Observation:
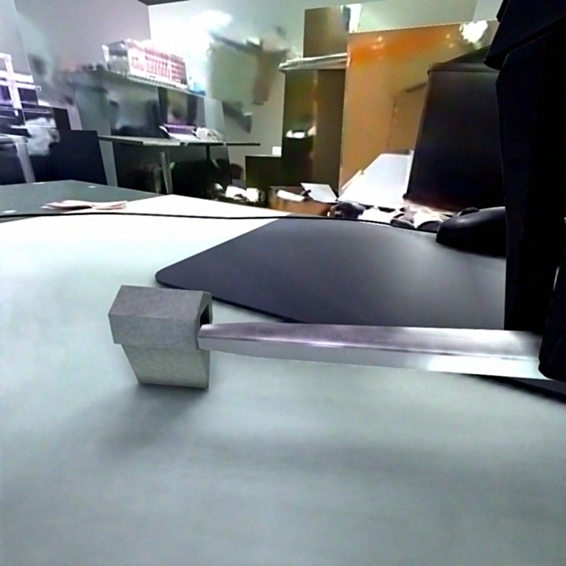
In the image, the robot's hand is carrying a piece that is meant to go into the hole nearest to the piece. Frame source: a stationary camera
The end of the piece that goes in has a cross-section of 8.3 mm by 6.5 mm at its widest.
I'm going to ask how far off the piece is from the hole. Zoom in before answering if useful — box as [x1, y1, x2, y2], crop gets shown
[140, 280, 280, 420]
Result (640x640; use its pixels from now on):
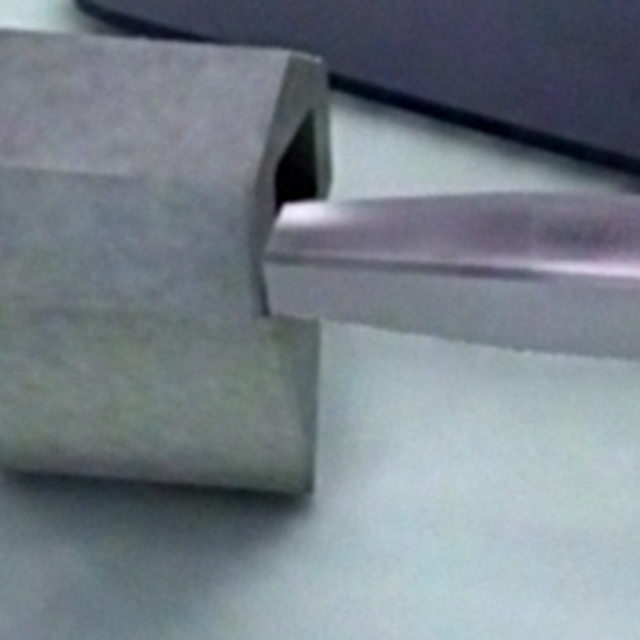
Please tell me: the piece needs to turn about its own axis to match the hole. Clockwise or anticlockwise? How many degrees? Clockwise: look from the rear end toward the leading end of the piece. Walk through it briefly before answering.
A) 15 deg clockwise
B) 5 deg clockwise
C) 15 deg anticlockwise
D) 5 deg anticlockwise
Across its leading end, its midline runs from (272, 225) to (281, 287)
Matched to the hole, that would run from (273, 223) to (280, 289)
So it's rolled about 5° anticlockwise
Answer: B
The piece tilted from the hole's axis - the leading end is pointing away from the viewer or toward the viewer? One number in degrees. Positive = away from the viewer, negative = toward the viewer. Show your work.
If it were straight, the piece would be seen about 75° from end-on
It's seen about 74° from end-on
Its rear end leans 75 - 74 = 1° toward the viewer, so its leading end points away from the viewer
Answer: 1
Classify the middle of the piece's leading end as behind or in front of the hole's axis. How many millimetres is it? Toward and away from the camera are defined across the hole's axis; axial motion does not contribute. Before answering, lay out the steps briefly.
Leading end at (277, 257), hole at (297, 182)
Gap along the axis ≈ 0.9 mm
Pushed straight in, it lands at (262, 255)
Its miss has a component of 25.9 px toward the viewer
Scale that way ≈ 4.2 px/mm
Offset = 25.9 / 4.2 = 6.2 mm
Answer: 6.2 mm in front
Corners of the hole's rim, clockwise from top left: (313, 102), (317, 193), (279, 267), (273, 169)
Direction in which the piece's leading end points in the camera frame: [-1.00, -0.05, 0.03]
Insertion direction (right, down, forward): [-1.00, -0.07, 0.02]
